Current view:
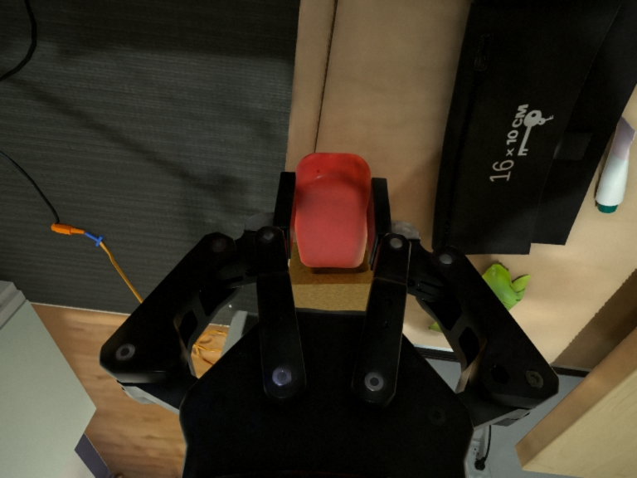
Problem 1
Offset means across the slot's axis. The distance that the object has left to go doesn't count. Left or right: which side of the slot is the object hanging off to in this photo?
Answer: left

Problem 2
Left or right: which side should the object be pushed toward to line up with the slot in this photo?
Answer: right

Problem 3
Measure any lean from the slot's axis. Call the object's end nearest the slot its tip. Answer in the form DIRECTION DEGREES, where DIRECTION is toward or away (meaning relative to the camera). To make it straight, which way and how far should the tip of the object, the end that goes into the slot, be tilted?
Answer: toward 12.5

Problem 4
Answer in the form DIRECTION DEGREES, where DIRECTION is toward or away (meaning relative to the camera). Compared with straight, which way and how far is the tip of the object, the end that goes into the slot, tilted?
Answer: away 12.5

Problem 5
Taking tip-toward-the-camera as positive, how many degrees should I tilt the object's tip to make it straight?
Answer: 12.5 degrees

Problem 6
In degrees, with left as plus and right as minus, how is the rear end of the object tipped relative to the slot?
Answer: -2.9°
